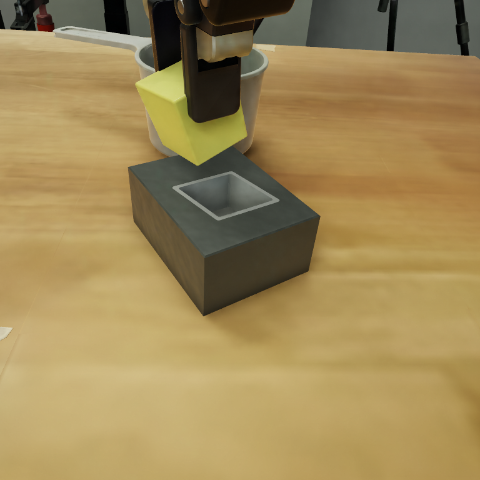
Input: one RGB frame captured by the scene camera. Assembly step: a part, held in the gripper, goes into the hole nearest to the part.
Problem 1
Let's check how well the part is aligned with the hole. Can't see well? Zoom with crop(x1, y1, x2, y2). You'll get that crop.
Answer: crop(100, 50, 320, 270)
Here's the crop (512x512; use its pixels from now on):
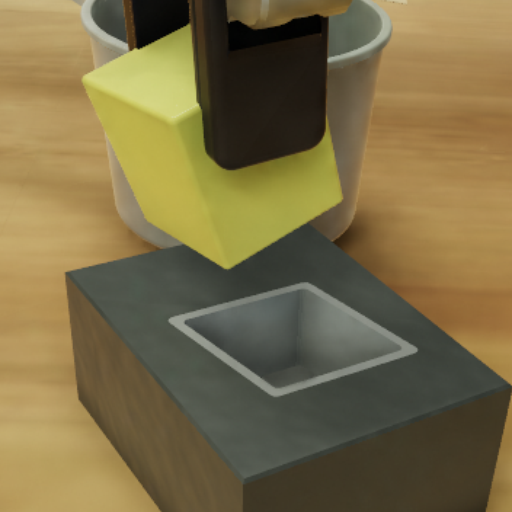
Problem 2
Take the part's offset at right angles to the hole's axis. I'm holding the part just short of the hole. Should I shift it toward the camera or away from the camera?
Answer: I should shift it toward the camera.
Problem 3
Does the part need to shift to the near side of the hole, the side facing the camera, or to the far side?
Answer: near
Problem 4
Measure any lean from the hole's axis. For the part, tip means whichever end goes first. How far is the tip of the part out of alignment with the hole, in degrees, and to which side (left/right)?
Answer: 16 degrees, right
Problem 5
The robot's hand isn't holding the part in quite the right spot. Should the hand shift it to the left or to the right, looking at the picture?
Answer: It should shift it to the right.
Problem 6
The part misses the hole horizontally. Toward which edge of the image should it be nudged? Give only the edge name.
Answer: right
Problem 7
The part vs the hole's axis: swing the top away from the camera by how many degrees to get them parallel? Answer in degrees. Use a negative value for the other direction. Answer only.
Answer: 11
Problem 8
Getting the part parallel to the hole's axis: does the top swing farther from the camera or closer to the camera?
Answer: farther
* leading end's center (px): (243, 211)
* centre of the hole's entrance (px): (292, 334)
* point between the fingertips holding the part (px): (228, 118)
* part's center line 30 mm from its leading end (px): (197, 79)
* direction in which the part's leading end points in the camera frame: [0.21, 0.62, 0.76]
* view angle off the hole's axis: 57 degrees
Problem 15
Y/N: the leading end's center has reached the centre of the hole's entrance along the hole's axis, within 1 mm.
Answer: no
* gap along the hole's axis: 20.0 mm
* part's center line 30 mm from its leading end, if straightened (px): (245, 61)
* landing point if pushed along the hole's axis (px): (242, 297)
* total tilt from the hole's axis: 20 degrees
